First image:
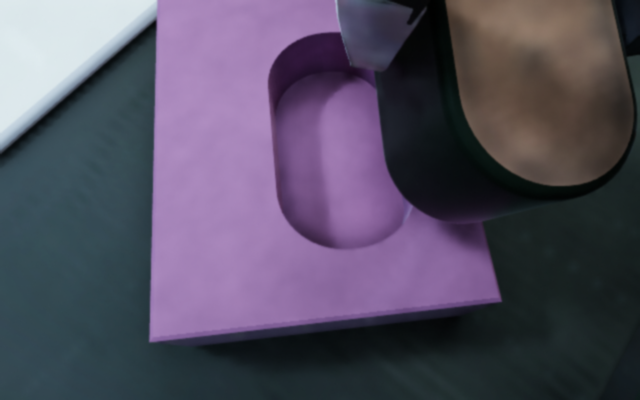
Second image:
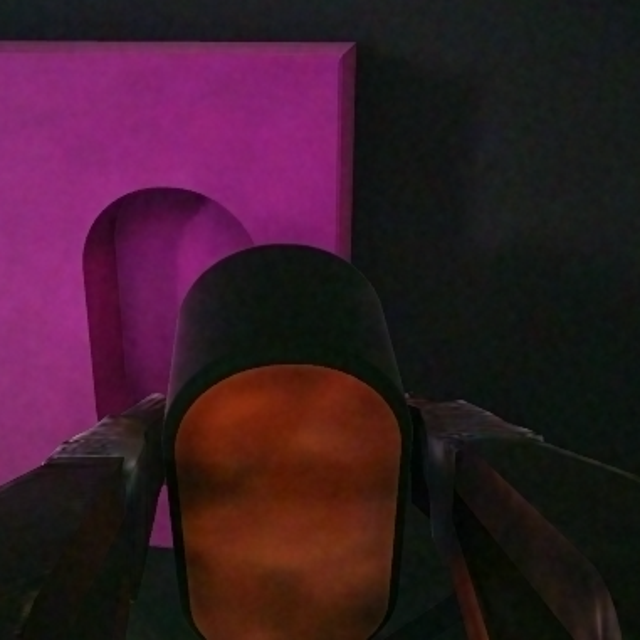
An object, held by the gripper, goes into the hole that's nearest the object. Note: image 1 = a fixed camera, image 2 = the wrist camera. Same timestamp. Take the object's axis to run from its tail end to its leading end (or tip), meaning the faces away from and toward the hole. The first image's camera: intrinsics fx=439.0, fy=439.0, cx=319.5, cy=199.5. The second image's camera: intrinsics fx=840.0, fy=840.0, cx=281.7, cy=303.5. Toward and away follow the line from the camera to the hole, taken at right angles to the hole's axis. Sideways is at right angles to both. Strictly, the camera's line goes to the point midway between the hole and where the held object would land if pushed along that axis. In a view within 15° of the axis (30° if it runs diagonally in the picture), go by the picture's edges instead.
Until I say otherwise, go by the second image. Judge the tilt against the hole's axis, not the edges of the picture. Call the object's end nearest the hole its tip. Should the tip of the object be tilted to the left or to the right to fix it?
The tip should be tilted to the right.

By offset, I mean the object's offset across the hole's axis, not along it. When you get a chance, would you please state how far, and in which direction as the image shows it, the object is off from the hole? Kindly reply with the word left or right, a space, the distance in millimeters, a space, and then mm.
right 23.9 mm

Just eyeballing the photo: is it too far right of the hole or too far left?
It's too far right.

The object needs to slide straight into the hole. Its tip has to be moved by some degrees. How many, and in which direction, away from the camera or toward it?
5 degrees, away from the camera.

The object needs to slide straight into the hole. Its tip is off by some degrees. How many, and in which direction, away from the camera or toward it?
5 degrees, toward the camera.

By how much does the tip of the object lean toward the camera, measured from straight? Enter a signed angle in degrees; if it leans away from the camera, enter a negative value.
5°
